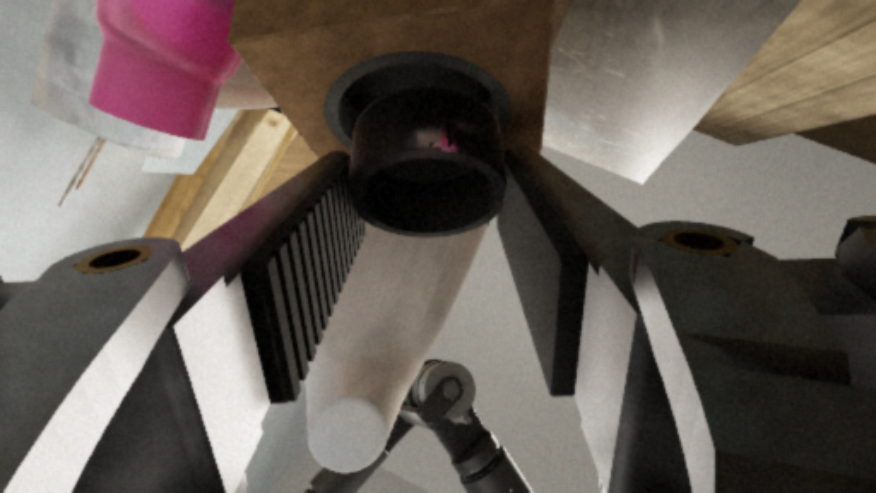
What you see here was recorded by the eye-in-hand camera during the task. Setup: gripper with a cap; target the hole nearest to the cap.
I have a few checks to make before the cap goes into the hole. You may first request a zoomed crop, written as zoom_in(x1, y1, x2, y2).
zoom_in(330, 0, 640, 310)
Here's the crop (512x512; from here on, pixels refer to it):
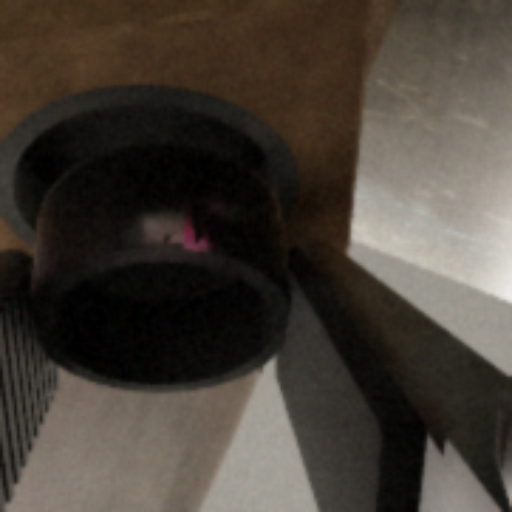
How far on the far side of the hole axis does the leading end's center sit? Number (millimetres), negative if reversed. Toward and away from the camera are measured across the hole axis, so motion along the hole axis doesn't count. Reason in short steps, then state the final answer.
Leading end at (161, 229), hole at (145, 200)
Gap along the axis ≈ 3.8 mm
Pushed straight in, it lands at (160, 207)
Its miss has a component of 7.5 px away from the camera
Scale that way ≈ 4.2 px/mm
Offset = 7.5 / 4.2 = 1.8 mm
=> 1.8
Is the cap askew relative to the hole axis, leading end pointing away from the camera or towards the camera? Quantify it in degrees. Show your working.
If it were straight, the cap would be seen about 56° from end-on
It's seen about 50° from end-on
Its rear end leans 56 - 50 = 6° towards the camera, so its leading end points away from the camera
=> 6° away
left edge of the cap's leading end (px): (39, 229)
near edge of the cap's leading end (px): (161, 136)
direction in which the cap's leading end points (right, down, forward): [-0.02, -0.89, 0.45]
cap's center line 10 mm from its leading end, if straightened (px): (161, 290)
